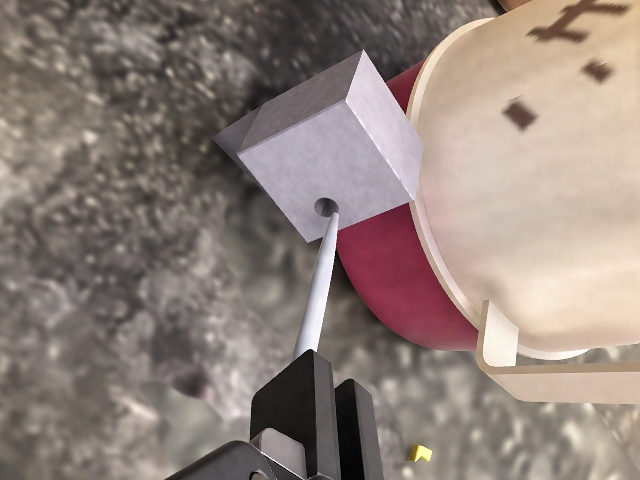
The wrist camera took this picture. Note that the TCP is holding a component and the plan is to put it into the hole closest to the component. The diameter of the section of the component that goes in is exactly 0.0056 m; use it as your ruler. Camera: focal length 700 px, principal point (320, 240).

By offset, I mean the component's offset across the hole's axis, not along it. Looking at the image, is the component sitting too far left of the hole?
No
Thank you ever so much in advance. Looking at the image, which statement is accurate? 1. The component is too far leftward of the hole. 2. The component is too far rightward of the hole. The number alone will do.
2
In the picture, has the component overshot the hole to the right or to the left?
It has overshot to the right.
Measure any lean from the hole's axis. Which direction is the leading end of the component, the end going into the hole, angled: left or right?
left
